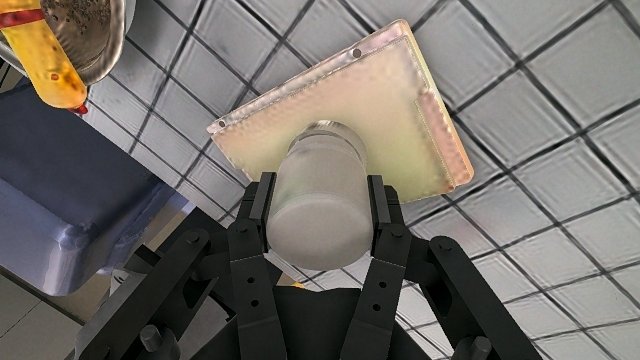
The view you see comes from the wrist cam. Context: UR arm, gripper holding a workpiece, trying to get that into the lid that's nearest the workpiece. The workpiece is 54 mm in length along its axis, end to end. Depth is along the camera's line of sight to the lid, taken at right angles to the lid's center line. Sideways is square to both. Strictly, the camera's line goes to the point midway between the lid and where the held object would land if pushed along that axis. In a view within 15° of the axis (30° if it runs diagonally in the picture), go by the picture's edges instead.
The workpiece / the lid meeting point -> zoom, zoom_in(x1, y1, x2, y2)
zoom_in(230, 30, 460, 260)
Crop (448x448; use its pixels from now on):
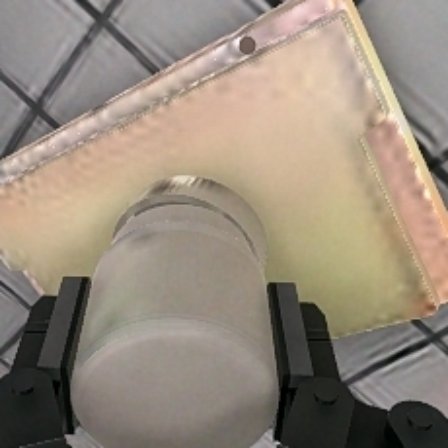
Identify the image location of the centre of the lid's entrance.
(183, 264)
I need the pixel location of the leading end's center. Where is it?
(180, 267)
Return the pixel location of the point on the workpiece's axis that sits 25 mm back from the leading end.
(177, 323)
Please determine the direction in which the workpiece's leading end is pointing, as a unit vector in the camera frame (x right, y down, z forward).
[0.03, -0.61, 0.79]
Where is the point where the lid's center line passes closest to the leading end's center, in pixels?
(175, 278)
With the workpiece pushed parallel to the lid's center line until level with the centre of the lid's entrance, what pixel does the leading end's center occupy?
(187, 253)
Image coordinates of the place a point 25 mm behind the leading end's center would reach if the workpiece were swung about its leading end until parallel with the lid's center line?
(150, 320)
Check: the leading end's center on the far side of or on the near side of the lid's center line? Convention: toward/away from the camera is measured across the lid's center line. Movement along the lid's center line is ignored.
Near side
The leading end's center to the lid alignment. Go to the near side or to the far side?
Far side
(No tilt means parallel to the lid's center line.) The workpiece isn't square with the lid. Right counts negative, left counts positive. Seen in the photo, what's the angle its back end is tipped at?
-15°
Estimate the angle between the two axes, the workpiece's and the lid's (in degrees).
16
